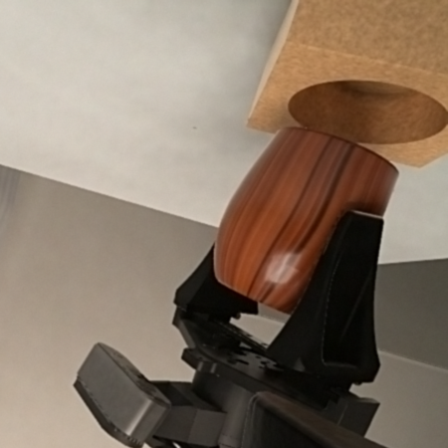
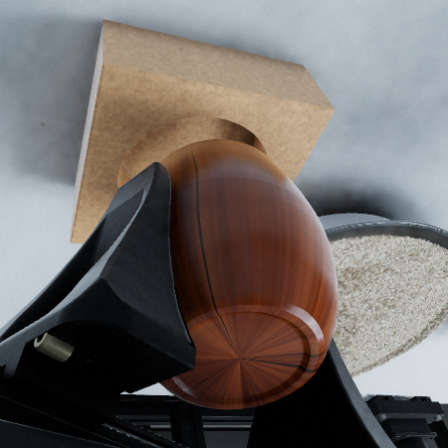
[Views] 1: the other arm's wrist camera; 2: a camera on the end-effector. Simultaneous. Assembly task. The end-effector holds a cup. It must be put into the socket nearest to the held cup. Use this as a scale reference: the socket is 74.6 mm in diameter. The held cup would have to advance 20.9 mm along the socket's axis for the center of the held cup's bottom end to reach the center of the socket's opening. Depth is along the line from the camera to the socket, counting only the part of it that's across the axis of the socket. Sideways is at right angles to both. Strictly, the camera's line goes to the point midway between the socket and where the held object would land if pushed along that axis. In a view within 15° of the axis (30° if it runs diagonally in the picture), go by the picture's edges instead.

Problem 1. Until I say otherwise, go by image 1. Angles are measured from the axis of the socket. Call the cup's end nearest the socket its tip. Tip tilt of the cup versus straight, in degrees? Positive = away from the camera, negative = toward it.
-7°
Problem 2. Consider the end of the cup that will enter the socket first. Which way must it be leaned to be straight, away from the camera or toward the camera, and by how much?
Away from the camera, 7°
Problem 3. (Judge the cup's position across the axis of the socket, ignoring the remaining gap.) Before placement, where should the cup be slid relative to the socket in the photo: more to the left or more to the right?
It should be slid more to the right.
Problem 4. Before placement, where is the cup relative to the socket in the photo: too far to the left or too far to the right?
It's too far to the left.
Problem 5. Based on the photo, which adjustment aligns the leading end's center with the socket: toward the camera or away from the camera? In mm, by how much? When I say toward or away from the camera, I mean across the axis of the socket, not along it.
5.4 mm away
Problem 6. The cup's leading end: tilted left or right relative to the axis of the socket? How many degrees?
10° right
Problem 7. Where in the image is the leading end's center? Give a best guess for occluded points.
(337, 152)
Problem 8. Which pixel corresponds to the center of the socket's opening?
(363, 115)
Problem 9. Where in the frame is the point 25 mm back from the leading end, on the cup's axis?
(310, 199)
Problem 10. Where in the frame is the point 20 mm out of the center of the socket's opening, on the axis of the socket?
(348, 155)
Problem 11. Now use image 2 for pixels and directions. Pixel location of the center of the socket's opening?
(194, 180)
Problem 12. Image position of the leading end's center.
(214, 201)
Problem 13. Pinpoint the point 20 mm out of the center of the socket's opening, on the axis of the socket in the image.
(201, 209)
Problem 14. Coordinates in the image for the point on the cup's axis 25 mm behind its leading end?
(220, 236)
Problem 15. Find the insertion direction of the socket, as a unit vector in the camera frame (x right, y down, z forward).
[-0.16, -0.65, 0.75]
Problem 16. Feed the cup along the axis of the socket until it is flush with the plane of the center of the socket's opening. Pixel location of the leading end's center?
(206, 171)
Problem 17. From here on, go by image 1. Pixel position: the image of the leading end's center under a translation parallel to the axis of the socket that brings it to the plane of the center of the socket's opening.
(352, 109)
